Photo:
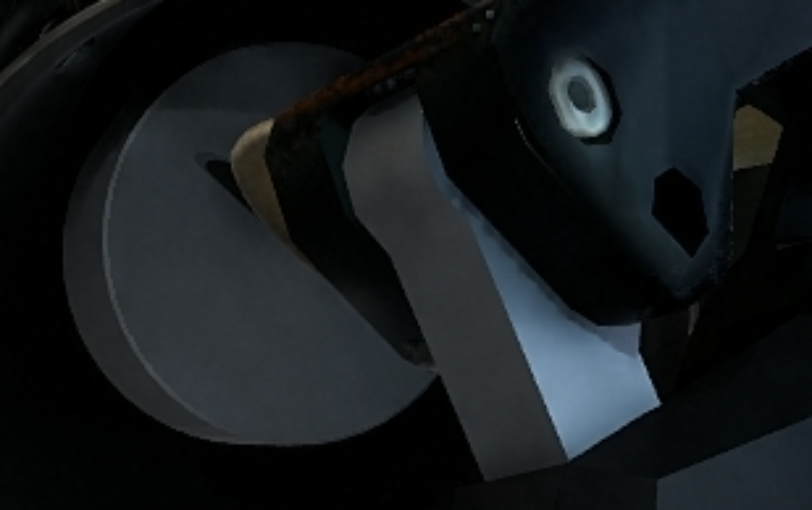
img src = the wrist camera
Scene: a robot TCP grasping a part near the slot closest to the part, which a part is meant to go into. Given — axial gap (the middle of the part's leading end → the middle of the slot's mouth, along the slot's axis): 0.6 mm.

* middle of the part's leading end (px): (292, 240)
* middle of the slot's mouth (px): (309, 238)
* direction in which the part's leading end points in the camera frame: [-0.67, 0.20, 0.71]
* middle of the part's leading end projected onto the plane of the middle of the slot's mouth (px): (291, 241)
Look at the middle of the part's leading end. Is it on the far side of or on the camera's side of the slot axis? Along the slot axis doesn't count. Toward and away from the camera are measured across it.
camera's side
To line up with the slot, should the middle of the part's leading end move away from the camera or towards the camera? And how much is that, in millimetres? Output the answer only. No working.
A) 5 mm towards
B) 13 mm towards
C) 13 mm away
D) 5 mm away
D
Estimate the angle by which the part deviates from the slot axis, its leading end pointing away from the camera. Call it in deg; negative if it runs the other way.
-5.0
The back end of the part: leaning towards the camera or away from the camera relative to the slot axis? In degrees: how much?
away, 5.0°
